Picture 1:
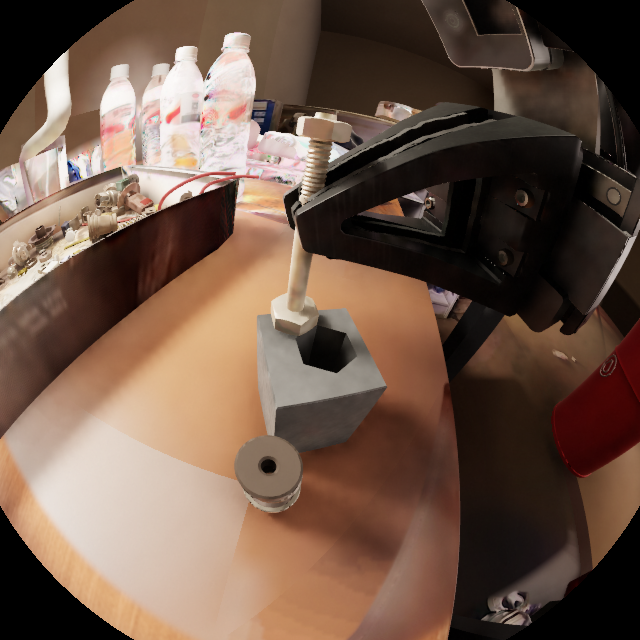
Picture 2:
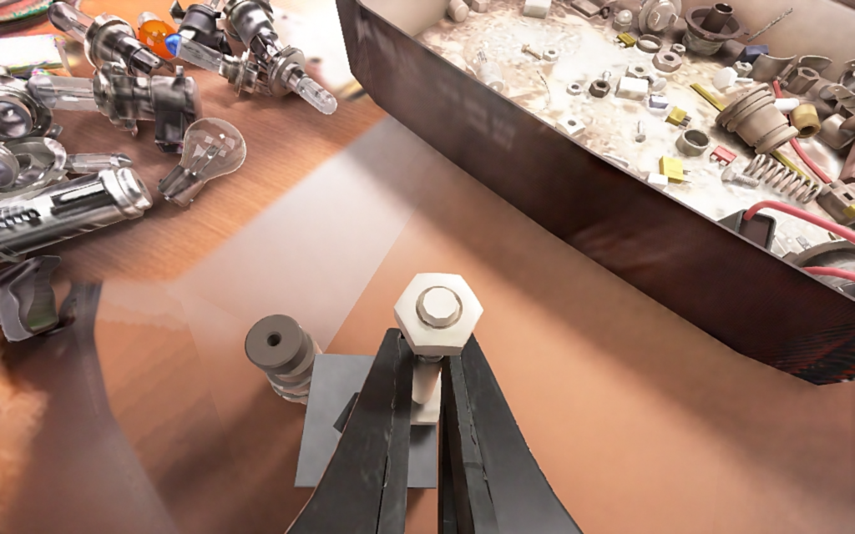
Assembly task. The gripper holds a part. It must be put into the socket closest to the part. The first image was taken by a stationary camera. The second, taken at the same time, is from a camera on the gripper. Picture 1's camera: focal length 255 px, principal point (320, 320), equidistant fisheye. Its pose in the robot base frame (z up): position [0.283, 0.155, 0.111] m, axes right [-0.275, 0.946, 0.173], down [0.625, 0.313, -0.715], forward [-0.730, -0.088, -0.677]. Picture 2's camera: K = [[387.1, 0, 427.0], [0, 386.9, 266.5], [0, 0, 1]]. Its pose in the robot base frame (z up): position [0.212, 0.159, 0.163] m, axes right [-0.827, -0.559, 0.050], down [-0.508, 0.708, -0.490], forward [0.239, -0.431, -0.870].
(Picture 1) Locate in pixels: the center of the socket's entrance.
(326, 347)

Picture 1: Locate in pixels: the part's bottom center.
(293, 319)

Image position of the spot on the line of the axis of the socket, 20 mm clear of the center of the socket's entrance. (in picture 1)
(340, 300)

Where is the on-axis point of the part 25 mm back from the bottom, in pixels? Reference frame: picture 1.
(301, 257)

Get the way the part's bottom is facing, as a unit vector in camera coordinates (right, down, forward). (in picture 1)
[-0.17, 0.72, 0.68]

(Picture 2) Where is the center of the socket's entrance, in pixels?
(370, 427)

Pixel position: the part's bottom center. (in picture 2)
(420, 397)

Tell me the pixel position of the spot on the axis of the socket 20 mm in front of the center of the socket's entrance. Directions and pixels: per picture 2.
(363, 415)

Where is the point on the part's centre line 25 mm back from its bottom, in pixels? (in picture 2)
(425, 375)

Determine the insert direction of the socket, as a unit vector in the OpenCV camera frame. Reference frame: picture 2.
[-0.05, 0.49, 0.87]

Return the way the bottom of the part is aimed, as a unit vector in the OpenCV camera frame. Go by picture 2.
[-0.06, 0.49, 0.87]

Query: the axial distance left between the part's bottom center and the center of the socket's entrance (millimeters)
0.4

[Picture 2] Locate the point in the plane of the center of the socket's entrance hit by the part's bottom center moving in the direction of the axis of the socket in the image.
(420, 397)

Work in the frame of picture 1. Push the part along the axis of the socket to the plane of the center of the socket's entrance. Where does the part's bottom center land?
(293, 320)

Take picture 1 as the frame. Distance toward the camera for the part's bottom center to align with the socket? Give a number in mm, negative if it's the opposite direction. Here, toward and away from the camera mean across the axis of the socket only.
9.1

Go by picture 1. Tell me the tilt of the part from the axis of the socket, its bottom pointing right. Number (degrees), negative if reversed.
0

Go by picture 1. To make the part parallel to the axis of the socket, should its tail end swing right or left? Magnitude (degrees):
0 degrees

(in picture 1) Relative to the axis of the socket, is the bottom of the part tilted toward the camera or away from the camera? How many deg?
0 degrees
